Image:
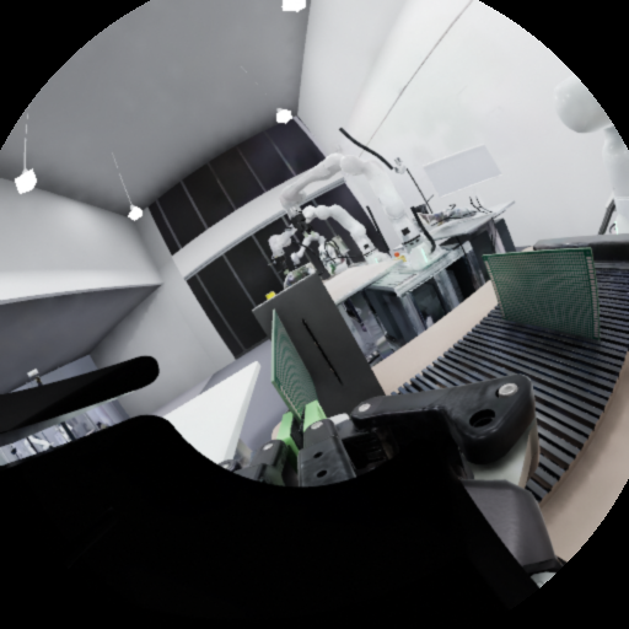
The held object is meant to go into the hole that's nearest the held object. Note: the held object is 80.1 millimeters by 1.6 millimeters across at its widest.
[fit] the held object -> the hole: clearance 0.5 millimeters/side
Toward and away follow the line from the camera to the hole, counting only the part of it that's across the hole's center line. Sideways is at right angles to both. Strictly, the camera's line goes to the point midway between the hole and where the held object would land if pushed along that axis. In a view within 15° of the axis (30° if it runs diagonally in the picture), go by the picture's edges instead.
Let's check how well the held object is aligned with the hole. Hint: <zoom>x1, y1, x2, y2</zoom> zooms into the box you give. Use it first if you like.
<zoom>210, 260, 370, 420</zoom>
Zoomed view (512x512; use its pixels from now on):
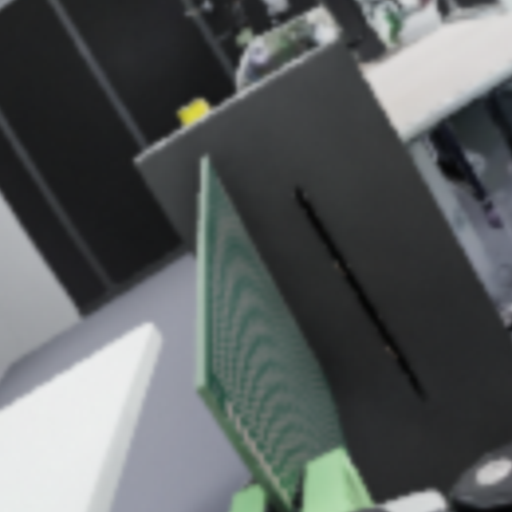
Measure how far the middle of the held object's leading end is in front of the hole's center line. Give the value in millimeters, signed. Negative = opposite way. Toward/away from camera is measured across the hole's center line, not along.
+20.0
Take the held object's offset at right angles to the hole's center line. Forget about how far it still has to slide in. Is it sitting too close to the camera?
Yes
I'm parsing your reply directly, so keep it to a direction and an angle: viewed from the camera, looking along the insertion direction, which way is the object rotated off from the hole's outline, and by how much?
clockwise 4.9°
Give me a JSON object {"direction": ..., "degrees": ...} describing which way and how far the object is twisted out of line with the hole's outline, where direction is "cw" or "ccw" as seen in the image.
{"direction": "cw", "degrees": 4.9}
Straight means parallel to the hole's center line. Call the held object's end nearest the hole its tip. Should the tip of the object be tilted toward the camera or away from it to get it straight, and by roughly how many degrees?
Away from the camera, 8.2°
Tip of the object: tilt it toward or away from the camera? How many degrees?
Away, 8.2°
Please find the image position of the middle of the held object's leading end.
(267, 277)
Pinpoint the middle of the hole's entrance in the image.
(363, 300)
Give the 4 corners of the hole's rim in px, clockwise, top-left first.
(291, 190), (298, 185), (429, 398), (422, 402)
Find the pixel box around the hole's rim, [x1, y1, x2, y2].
[291, 185, 429, 402]
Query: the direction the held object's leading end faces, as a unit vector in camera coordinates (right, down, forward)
[-0.15, -0.27, 0.95]
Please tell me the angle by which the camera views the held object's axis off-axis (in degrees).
23.4 degrees
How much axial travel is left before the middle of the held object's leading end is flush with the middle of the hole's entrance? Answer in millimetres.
Hard to tell at this size: probably 0 to 10 mm. A closer look would help.
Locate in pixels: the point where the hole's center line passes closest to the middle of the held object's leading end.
(367, 306)
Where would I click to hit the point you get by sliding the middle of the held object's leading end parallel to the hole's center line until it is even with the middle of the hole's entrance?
(266, 272)
